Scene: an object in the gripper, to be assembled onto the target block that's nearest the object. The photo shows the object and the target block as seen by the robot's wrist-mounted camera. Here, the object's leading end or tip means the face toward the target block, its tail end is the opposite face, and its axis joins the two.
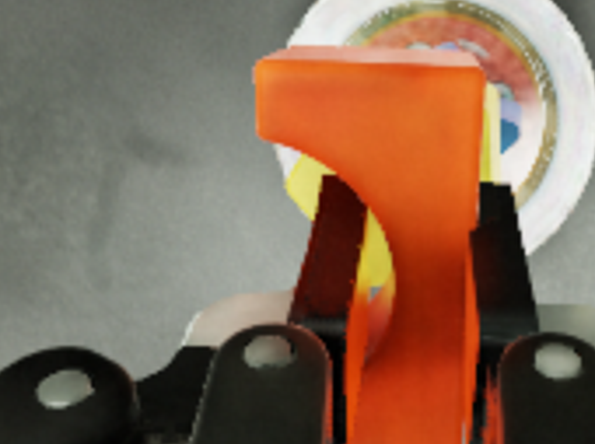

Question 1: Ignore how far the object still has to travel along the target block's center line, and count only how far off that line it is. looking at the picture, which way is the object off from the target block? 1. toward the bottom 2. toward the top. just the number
1

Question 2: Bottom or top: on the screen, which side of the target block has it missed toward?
bottom

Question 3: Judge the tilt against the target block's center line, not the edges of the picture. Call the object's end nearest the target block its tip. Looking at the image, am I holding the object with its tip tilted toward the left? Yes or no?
Yes

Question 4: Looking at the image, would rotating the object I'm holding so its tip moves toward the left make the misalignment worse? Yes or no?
Yes
